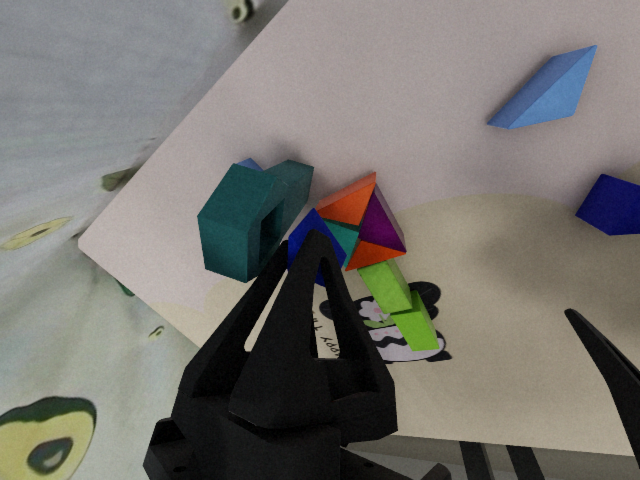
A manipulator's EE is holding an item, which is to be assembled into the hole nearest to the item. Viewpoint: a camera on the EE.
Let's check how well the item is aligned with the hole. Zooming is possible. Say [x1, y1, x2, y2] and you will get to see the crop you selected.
[210, 170, 370, 330]
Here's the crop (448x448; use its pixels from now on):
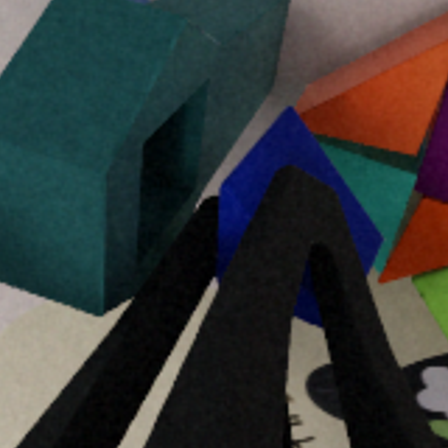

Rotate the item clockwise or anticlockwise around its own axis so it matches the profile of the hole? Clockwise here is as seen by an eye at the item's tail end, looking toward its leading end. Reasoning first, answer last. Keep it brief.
Across its leading end, its midline runs from (216, 238) to (281, 155)
Matched to the hole, that would run from (217, 231) to (279, 162)
So it's rolled about 8° anticlockwise
=> Clockwise

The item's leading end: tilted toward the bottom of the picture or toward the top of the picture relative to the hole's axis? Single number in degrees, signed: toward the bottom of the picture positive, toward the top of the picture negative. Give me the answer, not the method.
-3

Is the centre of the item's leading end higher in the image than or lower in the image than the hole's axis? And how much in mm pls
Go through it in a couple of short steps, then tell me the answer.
Leading end at (251, 193), hole at (174, 169)
Gap along the axis ≈ 15.9 mm
Pushed straight in, it lands at (177, 169)
Its miss has a component of 1.4 px toward the top of the picture
Scale that way ≈ 4.97 px/mm
Offset = 1.4 / 4.97 = 0.3 mm
=> 0.3 mm higher

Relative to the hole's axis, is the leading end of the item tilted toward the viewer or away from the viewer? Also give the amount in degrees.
7° away
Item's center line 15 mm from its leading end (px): (319, 220)
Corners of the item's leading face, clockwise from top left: (287, 102), (275, 200), (215, 284), (218, 184)
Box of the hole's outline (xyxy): [136, 77, 209, 268]
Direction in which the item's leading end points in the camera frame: [-0.91, -0.35, 0.21]
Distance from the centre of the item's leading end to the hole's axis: 2.3 mm
